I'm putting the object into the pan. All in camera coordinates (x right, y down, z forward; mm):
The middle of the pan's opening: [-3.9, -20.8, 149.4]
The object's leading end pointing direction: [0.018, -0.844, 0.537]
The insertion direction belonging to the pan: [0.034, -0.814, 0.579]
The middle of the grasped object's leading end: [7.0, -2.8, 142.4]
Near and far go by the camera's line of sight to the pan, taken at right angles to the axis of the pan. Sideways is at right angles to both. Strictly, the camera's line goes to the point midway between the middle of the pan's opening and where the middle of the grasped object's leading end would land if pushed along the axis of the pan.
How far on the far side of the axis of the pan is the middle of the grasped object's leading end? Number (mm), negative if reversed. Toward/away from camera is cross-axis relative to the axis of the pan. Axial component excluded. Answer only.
4.7
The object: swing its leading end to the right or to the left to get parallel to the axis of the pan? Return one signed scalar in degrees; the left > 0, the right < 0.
-1
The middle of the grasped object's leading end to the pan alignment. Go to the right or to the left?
Left
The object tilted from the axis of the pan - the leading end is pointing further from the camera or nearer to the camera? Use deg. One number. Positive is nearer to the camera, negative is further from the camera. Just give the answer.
3
